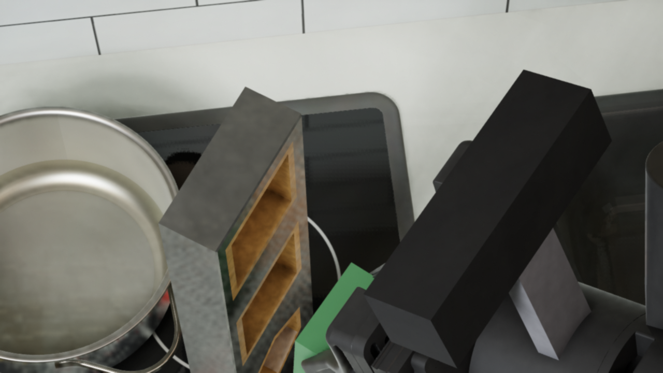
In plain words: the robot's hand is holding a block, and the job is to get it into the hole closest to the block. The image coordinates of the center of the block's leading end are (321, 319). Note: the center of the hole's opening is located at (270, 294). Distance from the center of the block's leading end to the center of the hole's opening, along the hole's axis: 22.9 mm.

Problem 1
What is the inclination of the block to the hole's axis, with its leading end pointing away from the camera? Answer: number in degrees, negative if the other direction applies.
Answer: -1
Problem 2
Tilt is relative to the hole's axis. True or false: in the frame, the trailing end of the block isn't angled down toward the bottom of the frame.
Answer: False
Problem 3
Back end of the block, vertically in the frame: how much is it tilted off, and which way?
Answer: 5°, down
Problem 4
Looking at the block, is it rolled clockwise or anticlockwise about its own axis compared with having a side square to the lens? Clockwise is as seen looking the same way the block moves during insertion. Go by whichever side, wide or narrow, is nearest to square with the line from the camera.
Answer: clockwise
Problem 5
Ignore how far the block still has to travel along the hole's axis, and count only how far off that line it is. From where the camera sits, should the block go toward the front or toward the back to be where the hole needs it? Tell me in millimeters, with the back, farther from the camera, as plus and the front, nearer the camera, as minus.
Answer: +3 mm
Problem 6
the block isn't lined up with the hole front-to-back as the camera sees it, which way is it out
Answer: forward, toward the camera
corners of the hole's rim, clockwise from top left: (293, 232), (296, 272), (247, 355), (241, 318)
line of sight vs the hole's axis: 77°
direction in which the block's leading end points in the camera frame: [-0.83, -0.51, 0.20]
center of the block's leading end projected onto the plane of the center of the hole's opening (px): (269, 292)
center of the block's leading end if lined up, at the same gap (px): (322, 321)
